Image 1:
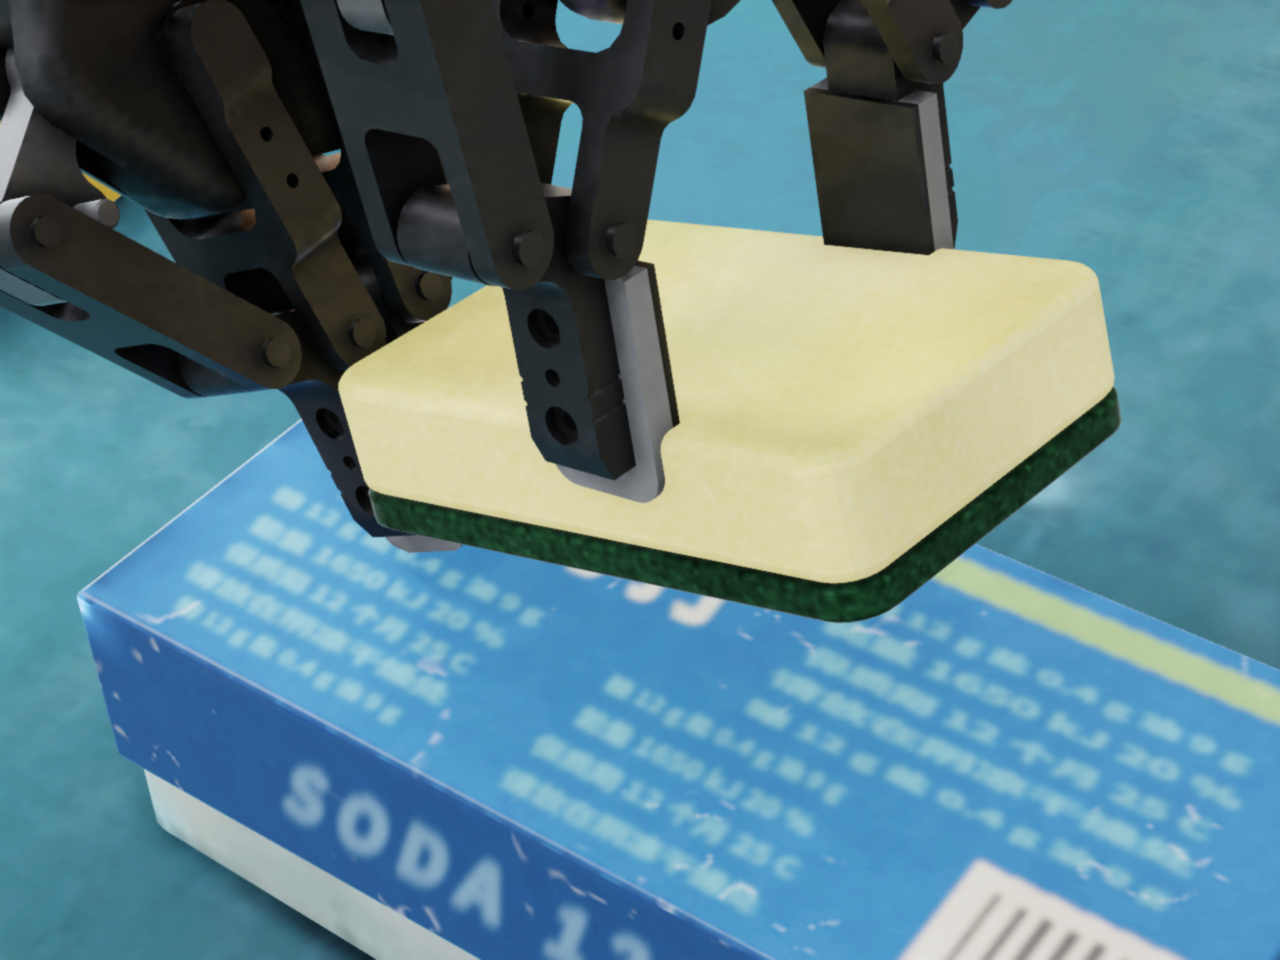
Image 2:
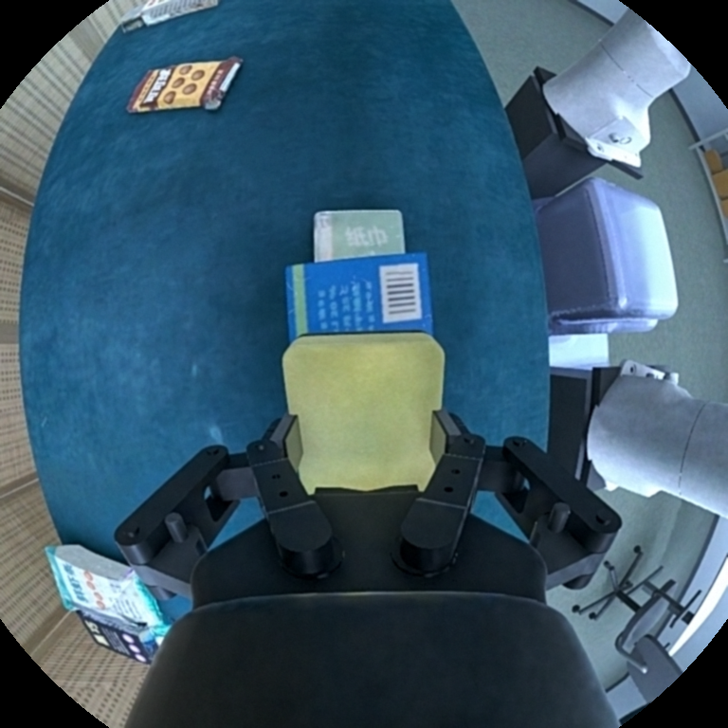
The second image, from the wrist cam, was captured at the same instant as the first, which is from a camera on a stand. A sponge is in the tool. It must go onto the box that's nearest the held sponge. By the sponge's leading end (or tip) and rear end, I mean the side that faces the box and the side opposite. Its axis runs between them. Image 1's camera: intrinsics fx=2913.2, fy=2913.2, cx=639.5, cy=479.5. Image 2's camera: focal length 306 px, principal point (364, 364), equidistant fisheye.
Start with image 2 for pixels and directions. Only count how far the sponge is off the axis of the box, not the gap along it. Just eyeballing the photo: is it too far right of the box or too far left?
It's too far left.
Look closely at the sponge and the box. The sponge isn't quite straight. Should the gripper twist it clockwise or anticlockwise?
anticlockwise
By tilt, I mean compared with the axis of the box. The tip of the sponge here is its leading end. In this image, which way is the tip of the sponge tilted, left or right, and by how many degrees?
Right, 5 degrees
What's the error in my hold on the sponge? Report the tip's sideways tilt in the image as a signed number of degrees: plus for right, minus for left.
5°
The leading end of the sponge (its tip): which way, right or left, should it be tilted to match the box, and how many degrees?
Left, 5°
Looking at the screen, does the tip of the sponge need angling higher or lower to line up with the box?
Lower
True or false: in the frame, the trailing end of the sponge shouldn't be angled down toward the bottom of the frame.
True
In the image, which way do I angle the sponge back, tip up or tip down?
Tip down
